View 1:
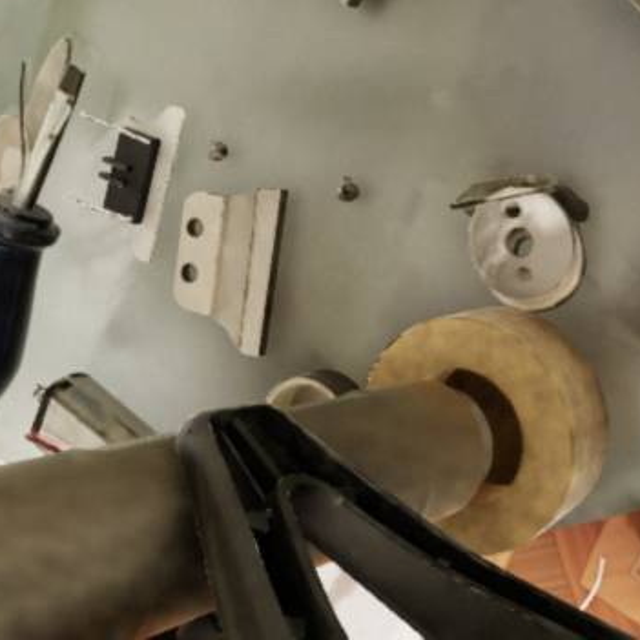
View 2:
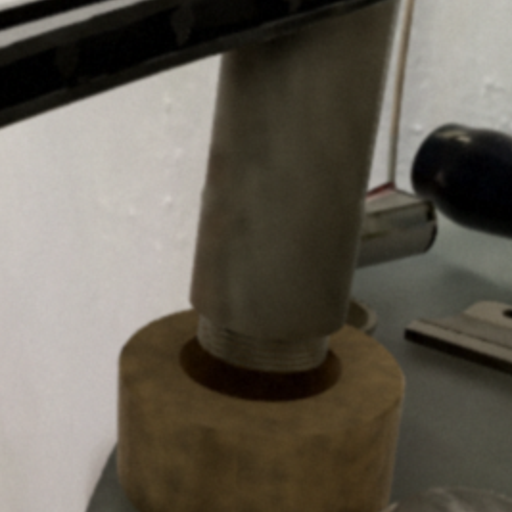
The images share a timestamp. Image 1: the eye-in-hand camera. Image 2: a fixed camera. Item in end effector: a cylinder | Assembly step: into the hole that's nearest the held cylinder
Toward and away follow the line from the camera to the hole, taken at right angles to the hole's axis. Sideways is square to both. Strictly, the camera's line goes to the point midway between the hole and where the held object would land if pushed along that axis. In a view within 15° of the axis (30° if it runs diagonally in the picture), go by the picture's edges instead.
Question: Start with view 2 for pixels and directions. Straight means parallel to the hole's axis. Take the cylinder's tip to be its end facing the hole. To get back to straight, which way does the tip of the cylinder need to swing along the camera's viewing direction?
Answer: Away from the camera
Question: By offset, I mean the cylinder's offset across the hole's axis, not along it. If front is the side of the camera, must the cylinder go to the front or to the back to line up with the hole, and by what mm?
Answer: To the front, 1.9 mm.
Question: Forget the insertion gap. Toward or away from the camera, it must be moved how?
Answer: Toward the camera
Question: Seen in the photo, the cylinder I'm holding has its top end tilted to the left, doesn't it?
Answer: No
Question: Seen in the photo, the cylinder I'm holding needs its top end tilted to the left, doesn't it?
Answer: Yes
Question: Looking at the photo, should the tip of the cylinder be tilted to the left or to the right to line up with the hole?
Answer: To the right.
